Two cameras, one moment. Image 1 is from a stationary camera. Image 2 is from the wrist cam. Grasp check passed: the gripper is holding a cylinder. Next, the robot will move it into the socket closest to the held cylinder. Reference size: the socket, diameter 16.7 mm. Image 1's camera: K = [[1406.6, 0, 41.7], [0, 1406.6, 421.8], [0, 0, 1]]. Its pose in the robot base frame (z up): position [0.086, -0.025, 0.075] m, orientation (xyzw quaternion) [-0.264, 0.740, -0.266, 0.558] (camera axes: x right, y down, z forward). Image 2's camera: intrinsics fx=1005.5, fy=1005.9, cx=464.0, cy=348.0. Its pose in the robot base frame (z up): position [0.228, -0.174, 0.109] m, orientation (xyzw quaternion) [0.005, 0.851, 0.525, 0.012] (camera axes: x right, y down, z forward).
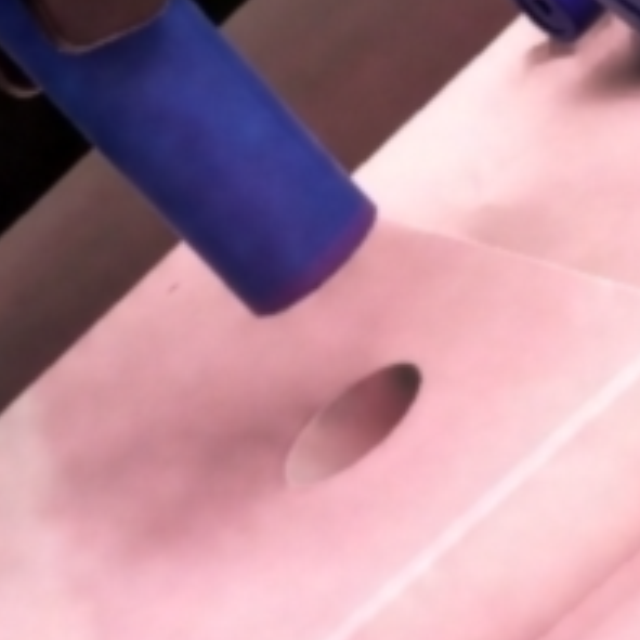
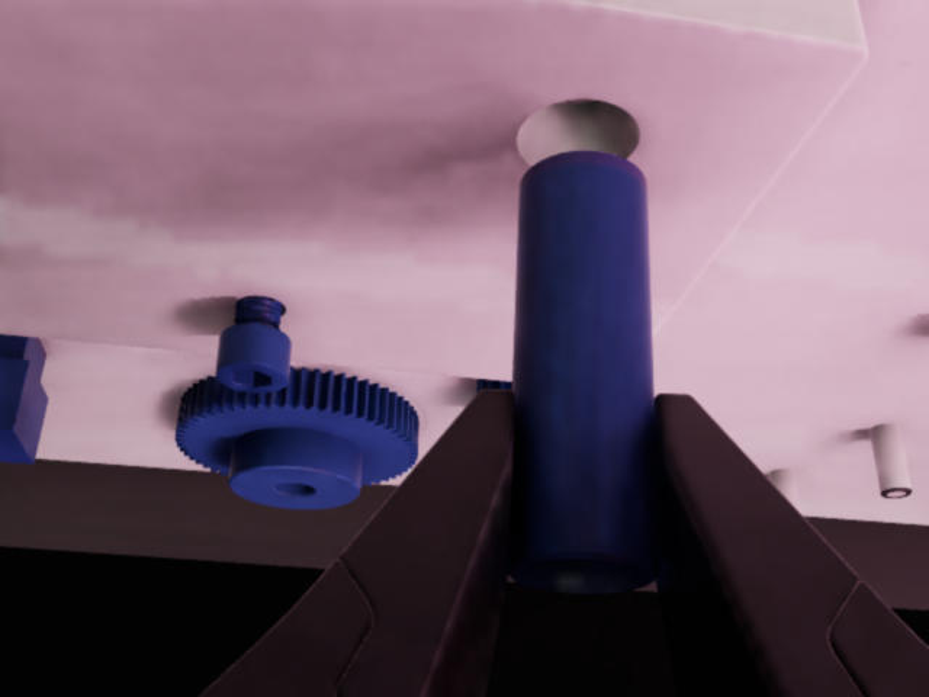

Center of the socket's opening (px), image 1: [351, 422]
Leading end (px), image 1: [316, 263]
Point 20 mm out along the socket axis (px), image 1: [221, 281]
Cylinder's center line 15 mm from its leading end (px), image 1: [215, 154]
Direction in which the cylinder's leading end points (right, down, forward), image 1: [0.70, 0.69, 0.20]
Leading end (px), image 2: [582, 186]
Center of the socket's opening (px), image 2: [577, 140]
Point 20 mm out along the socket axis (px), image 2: [583, 262]
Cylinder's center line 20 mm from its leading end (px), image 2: [583, 327]
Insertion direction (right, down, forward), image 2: [0.02, -0.89, 0.45]
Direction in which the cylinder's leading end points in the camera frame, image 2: [0.05, -0.90, 0.44]
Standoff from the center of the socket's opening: 14.0 mm
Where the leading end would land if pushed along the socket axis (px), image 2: [578, 99]
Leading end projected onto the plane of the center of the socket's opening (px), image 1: [404, 361]
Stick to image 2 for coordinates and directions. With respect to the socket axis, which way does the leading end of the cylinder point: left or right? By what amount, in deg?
2 degrees right
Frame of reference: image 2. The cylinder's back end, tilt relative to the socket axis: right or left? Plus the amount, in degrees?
2 degrees left
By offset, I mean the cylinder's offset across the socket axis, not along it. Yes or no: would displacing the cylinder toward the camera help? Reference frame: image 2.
No
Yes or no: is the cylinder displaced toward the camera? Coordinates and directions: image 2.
Yes
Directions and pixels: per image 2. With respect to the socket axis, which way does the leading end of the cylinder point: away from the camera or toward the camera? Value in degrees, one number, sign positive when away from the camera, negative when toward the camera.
0
